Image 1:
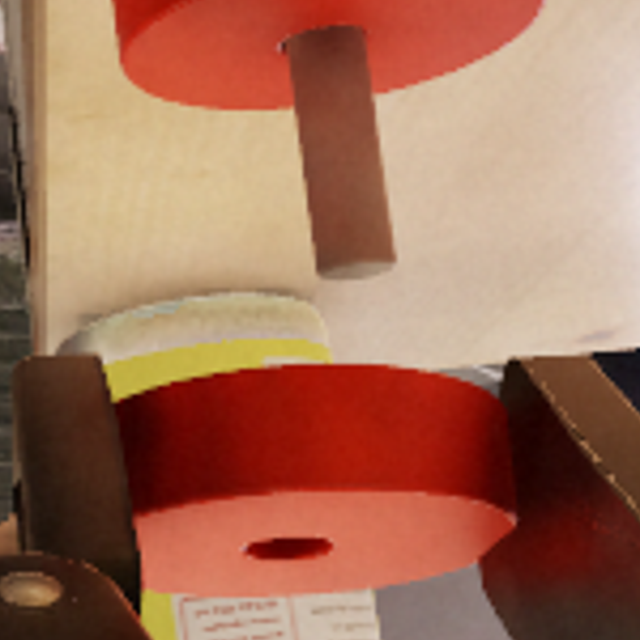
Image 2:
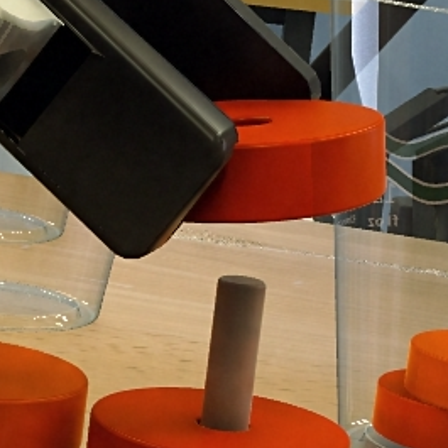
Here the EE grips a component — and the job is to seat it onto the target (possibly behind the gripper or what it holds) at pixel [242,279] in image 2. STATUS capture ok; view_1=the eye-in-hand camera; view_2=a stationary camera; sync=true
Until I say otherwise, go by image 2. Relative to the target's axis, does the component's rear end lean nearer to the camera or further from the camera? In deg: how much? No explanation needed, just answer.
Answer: 2 degrees nearer

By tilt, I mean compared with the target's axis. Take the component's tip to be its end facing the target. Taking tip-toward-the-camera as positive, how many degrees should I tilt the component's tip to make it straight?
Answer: 2 degrees

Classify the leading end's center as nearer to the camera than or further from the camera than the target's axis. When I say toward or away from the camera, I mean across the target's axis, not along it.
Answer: nearer

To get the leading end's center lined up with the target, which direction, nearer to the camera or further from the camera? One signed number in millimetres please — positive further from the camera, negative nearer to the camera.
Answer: +7.8

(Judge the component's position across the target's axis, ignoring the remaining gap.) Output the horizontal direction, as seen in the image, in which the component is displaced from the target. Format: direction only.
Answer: left

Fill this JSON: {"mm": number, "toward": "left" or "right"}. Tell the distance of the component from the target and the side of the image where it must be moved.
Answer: {"mm": 0.7, "toward": "right"}

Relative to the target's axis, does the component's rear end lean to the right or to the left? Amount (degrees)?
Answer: 9 degrees left

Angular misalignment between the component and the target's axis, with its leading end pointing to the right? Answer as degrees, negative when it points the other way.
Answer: +9
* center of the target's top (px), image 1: (357, 272)
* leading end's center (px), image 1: (285, 433)
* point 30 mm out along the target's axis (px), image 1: (406, 620)
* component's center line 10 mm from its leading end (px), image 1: (293, 547)
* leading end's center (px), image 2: (248, 195)
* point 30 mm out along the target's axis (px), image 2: (269, 64)
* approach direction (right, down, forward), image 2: [-0.11, 0.97, 0.20]
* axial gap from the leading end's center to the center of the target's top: 13.0 mm
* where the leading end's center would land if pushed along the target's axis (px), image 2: (236, 290)
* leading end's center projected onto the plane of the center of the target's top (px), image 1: (265, 285)
